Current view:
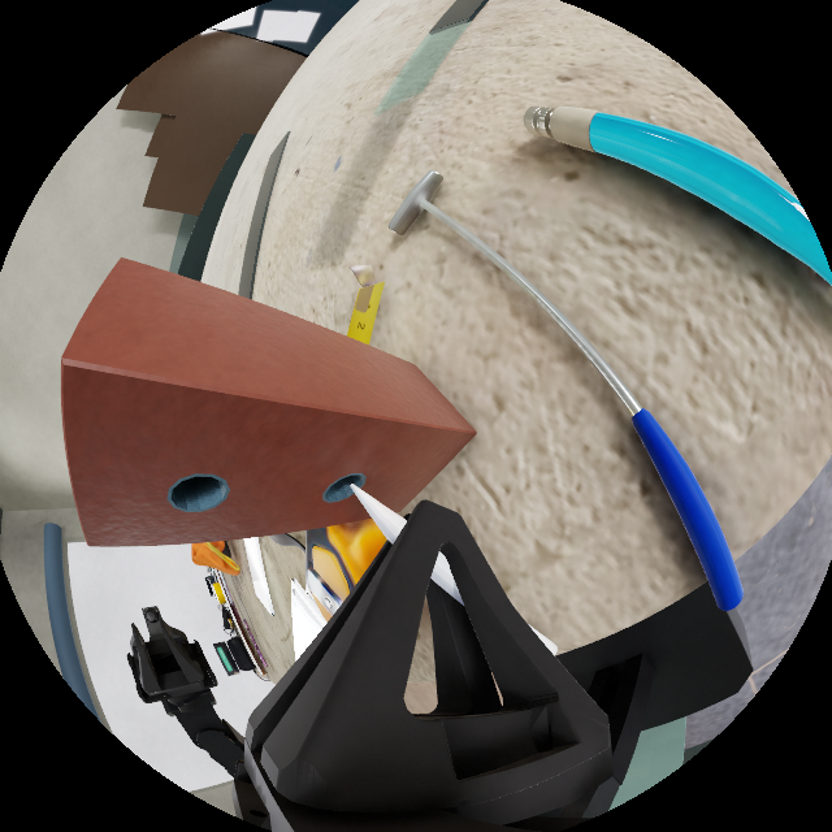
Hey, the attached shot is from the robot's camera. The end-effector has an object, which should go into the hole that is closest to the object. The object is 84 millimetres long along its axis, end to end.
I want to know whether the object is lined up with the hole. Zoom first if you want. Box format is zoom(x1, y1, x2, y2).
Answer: zoom(270, 410, 400, 540)
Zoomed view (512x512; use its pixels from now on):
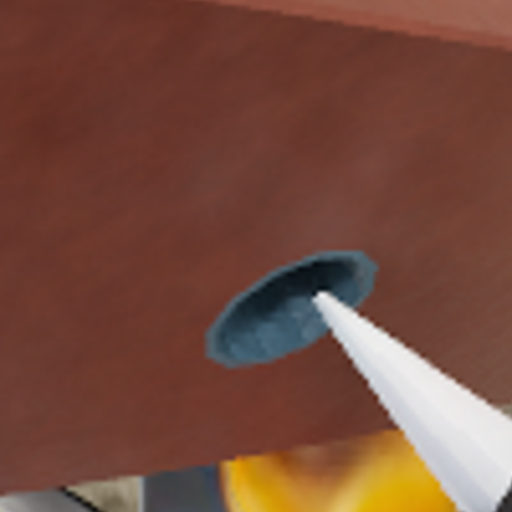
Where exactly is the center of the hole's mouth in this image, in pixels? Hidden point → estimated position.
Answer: [292, 310]
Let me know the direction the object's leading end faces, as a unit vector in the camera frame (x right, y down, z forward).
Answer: [-0.72, -0.68, 0.15]
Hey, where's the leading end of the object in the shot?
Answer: [318, 295]
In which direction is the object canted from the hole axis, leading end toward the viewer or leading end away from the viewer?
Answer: toward
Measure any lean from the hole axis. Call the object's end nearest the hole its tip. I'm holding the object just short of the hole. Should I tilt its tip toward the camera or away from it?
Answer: Away from the camera.
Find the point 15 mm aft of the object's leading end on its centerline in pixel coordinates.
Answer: [468, 444]
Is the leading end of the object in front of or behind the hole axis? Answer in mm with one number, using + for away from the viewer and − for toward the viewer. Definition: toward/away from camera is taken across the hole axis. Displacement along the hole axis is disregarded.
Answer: -2.8
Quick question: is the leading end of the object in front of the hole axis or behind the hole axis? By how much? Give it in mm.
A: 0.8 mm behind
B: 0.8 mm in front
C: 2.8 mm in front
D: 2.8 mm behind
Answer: C
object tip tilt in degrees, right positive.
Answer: -14
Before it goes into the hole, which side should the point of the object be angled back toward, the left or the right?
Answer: It should be angled back toward the right.
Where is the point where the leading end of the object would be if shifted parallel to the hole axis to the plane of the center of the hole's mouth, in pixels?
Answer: [310, 281]
